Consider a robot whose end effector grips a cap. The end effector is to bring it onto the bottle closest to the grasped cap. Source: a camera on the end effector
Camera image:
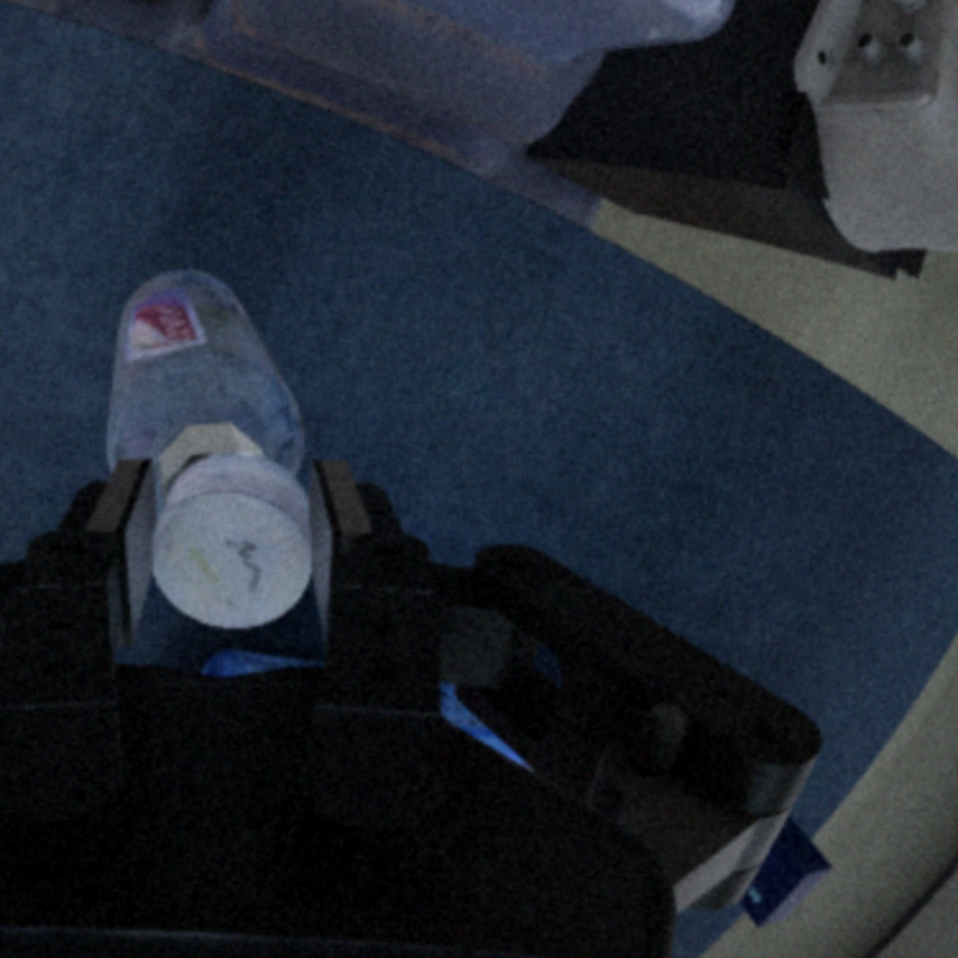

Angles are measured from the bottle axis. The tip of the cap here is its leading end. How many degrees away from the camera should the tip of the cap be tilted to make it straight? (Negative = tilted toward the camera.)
-3°

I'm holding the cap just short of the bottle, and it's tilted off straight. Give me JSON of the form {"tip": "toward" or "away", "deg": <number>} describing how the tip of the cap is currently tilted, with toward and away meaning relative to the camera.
{"tip": "away", "deg": 3}

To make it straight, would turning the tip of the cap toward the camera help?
Yes

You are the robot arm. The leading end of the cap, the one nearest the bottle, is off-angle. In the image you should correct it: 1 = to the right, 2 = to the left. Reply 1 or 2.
2

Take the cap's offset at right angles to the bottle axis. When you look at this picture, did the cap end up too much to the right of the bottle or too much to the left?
right

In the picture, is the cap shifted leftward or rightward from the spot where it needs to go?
It's shifted rightward.

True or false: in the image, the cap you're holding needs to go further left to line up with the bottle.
True

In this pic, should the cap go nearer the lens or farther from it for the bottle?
Nearer

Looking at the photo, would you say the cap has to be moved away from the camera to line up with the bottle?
No
